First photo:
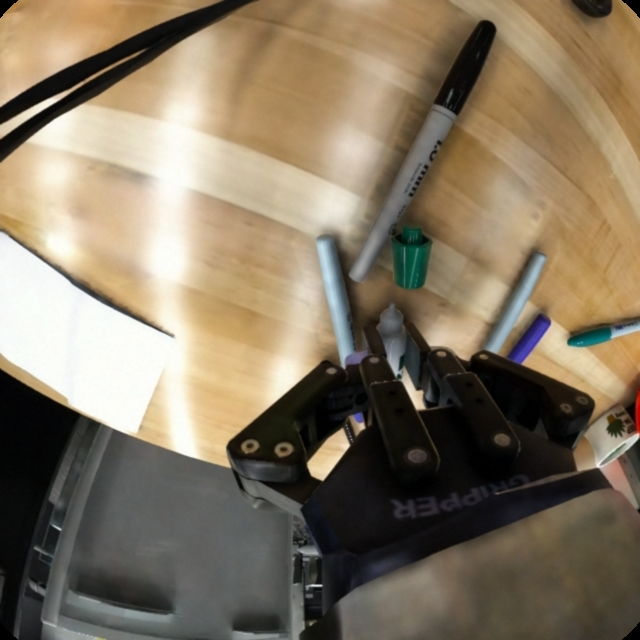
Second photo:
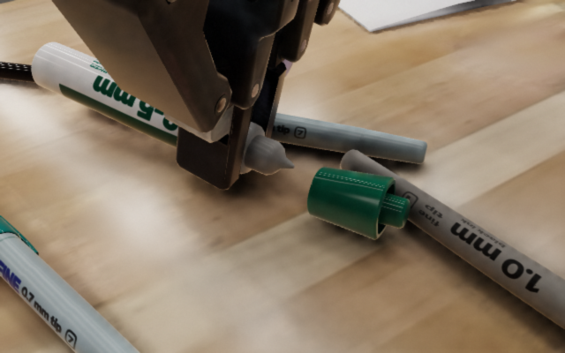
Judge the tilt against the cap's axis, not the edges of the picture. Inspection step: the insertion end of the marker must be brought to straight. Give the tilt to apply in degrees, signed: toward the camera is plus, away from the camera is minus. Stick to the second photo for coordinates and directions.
3°

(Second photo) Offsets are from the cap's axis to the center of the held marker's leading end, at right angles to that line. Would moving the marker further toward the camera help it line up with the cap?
Yes

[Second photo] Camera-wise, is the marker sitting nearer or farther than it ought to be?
farther

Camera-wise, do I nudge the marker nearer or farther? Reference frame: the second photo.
nearer

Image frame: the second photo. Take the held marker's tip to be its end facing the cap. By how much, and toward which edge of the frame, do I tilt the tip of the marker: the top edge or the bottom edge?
7° toward the top edge

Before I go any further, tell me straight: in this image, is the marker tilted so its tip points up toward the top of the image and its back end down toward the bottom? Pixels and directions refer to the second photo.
No

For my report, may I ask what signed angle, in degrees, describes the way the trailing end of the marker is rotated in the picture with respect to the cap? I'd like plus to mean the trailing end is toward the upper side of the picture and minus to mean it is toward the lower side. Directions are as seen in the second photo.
+7°

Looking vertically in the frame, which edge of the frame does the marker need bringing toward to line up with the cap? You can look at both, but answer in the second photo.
The bottom edge

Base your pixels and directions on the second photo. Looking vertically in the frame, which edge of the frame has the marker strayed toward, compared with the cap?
The top edge

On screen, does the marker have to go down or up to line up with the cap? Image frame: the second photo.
Down
